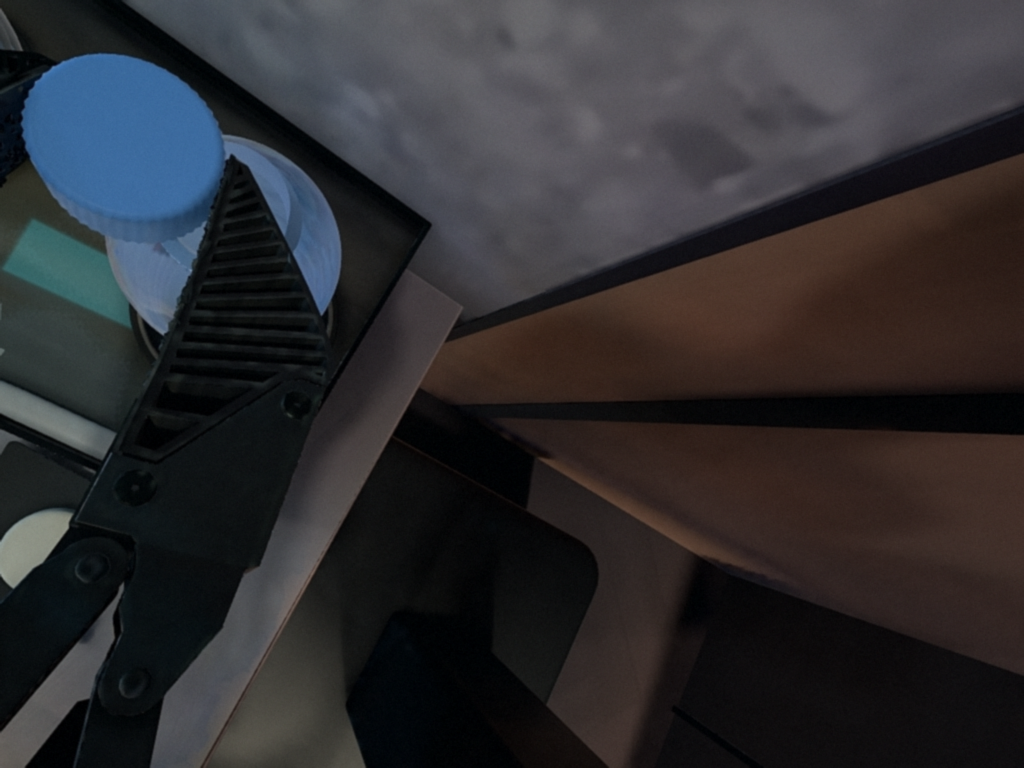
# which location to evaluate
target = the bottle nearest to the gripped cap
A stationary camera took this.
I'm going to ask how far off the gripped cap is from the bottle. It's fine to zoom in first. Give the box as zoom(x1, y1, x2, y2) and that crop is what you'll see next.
zoom(0, 0, 520, 520)
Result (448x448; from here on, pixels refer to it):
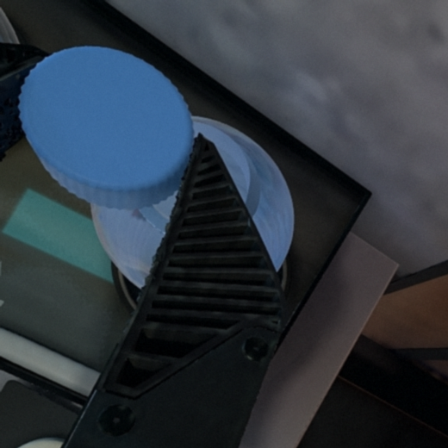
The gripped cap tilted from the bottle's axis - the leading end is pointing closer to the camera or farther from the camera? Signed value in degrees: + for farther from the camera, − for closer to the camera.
-0.7
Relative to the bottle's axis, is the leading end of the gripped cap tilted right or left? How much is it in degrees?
4.3° left
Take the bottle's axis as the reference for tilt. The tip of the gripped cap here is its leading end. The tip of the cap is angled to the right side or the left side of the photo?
It is angled to the left side.
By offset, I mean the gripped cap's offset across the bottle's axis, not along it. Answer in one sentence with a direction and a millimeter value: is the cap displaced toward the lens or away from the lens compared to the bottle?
It is displaced 6 mm away from the lens.
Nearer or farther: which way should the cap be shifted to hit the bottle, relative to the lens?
Nearer
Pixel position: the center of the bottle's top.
[196, 171]
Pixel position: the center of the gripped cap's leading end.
[117, 144]
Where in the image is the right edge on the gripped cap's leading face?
[190, 140]
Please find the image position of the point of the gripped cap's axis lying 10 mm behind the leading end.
[113, 125]
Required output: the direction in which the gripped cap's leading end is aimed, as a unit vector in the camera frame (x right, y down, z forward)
[-0.48, 0.07, 0.88]
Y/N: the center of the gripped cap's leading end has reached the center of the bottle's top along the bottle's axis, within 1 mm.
No
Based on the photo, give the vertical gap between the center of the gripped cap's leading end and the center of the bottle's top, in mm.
6
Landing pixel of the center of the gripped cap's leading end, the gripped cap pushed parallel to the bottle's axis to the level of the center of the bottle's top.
[122, 153]
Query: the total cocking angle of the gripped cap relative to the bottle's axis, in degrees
4.4
